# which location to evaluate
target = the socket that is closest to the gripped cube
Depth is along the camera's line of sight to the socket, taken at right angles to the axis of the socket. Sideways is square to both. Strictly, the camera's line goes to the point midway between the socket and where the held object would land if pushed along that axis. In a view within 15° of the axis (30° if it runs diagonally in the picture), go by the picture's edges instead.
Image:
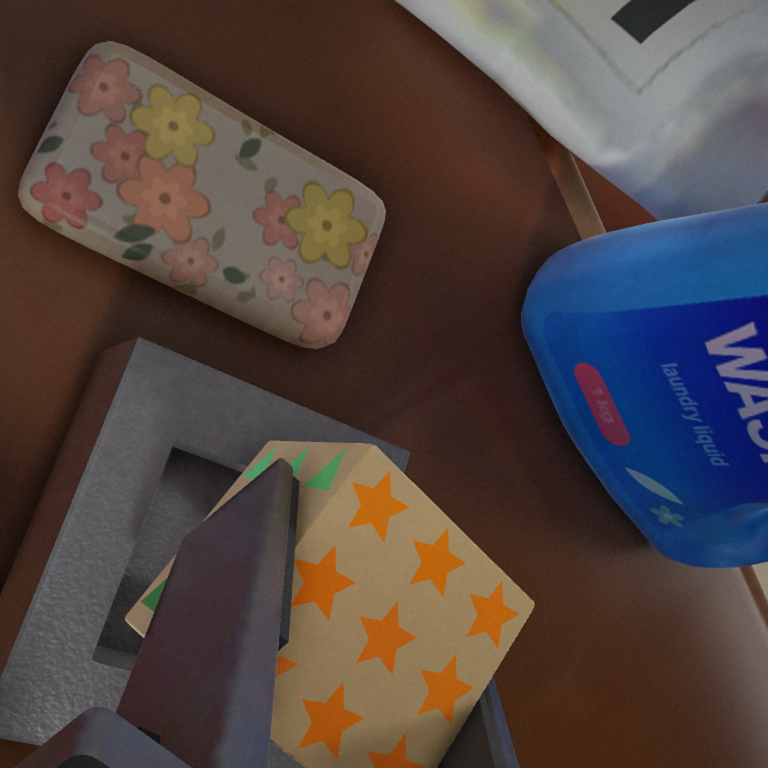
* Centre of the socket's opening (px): [235, 577]
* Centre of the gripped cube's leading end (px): [278, 591]
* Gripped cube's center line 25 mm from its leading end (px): [320, 609]
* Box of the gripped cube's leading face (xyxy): [122, 438, 408, 744]
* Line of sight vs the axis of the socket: 22°
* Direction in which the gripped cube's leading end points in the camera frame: [-0.49, 0.05, 0.87]
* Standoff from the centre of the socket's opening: 19.9 mm
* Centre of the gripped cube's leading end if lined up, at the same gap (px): [263, 590]
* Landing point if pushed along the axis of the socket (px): [249, 578]
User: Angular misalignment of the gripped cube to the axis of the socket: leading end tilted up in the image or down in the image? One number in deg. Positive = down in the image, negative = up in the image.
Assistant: 0
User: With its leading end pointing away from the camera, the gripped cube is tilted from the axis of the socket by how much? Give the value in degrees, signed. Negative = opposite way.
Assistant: 0
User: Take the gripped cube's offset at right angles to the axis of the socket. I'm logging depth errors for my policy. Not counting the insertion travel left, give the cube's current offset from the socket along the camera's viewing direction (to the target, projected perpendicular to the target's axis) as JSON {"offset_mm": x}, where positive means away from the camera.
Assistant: {"offset_mm": 3.9}
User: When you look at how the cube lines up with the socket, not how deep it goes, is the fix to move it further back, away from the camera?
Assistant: No
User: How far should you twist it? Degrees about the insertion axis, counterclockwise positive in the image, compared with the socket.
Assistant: +21
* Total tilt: 0°
